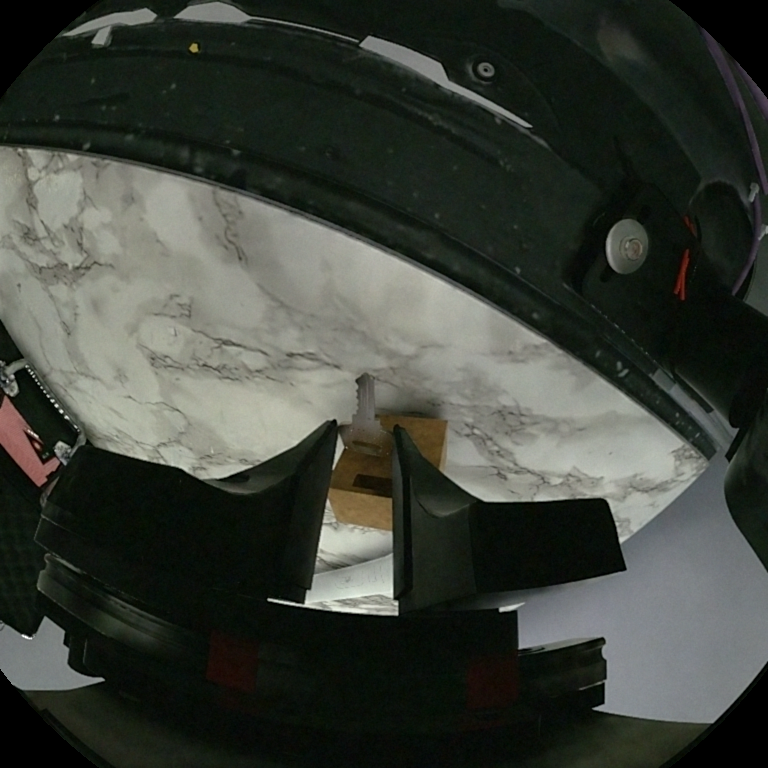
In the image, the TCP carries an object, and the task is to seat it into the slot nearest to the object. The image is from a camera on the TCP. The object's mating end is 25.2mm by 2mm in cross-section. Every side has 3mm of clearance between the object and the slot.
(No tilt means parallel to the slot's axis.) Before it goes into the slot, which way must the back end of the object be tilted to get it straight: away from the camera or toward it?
The back end must be tilted 11.9° away from the camera.
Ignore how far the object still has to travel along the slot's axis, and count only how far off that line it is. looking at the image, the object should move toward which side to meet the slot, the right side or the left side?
the right side
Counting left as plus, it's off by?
6 mm
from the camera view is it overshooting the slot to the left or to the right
to the left
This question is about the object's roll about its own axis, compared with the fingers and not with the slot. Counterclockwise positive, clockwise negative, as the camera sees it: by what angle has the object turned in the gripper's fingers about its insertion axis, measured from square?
-9.4°
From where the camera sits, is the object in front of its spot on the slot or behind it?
behind
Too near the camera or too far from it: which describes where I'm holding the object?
Too far from it.
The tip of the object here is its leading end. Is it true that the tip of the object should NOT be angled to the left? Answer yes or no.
yes
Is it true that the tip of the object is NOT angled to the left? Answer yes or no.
no
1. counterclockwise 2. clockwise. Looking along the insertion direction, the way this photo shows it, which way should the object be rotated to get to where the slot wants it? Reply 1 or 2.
2
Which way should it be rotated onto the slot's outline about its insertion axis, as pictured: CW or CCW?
CW
